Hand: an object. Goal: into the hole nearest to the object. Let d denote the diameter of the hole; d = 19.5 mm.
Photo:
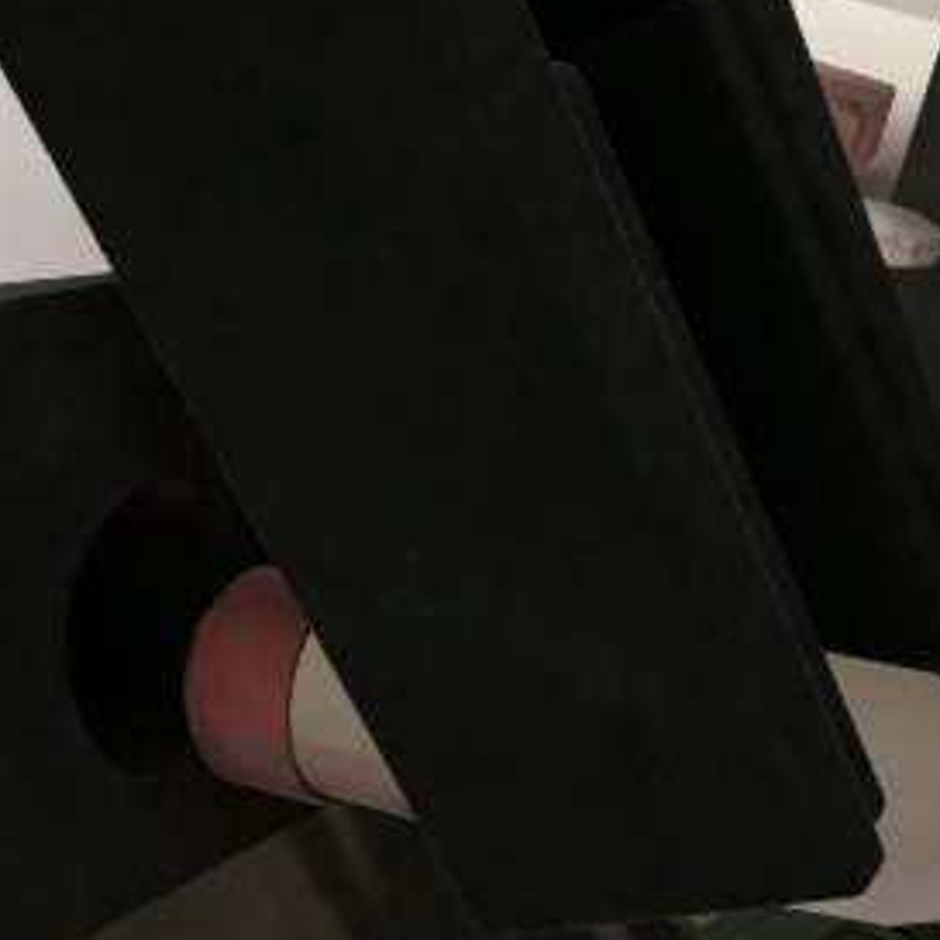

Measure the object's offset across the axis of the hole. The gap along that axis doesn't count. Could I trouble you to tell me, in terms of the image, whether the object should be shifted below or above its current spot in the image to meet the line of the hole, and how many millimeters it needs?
Above, 2.1 mm
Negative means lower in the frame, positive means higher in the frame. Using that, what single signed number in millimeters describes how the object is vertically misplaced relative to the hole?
-2.1 mm
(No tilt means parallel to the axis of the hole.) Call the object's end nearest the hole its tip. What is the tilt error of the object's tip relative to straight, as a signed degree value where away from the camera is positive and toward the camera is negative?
-4.4°
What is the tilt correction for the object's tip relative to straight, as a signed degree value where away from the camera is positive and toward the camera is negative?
+4.4°
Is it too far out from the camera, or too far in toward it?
Too far out from the camera, 6.3 mm.
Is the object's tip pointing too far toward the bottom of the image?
No
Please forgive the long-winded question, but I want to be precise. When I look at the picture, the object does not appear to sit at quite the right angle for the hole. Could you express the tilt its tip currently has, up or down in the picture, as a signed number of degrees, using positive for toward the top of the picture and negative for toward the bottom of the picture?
+5.4°
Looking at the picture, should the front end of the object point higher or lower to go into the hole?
lower
